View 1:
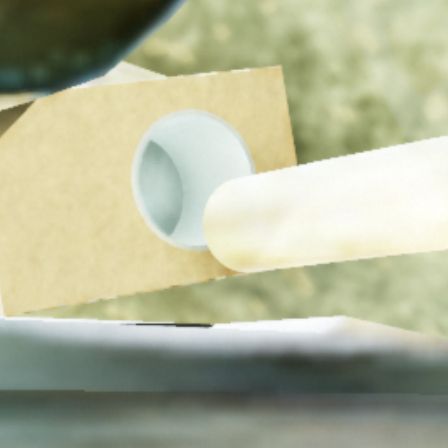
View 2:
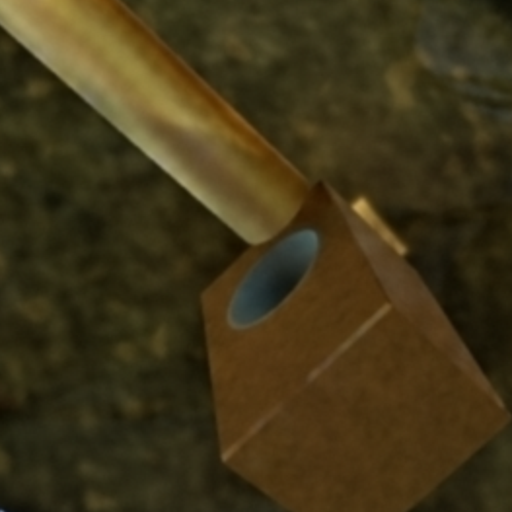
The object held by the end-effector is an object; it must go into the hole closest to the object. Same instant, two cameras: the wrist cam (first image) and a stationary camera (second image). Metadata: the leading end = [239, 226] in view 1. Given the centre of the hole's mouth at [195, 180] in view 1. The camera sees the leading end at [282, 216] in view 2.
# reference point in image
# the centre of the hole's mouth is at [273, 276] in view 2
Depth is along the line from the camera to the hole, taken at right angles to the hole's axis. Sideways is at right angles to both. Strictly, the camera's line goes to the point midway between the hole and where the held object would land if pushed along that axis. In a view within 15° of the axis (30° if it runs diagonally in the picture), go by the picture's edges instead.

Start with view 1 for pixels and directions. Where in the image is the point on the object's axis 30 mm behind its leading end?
[358, 206]

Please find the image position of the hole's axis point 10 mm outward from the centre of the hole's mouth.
[231, 172]

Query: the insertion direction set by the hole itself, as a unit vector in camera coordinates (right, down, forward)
[-0.55, 0.09, 0.83]

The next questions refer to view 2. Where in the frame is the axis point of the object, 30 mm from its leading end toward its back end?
[129, 75]

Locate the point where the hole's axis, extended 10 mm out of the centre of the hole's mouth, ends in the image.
[225, 234]

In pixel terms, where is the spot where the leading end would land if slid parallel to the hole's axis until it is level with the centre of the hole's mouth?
[305, 237]

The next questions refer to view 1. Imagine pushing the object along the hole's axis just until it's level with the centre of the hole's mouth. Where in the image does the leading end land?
[221, 229]

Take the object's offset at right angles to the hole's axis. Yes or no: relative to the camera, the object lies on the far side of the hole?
Yes

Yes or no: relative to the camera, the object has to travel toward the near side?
Yes

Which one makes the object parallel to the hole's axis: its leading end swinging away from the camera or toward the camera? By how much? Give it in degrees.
toward, 1.5°

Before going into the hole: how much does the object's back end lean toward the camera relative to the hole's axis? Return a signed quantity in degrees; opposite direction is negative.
1.5

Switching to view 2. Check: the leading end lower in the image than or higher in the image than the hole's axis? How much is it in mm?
higher, 7.8 mm

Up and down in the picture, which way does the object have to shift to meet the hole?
Down

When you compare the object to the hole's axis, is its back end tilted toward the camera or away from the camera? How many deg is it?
toward, 1.4°
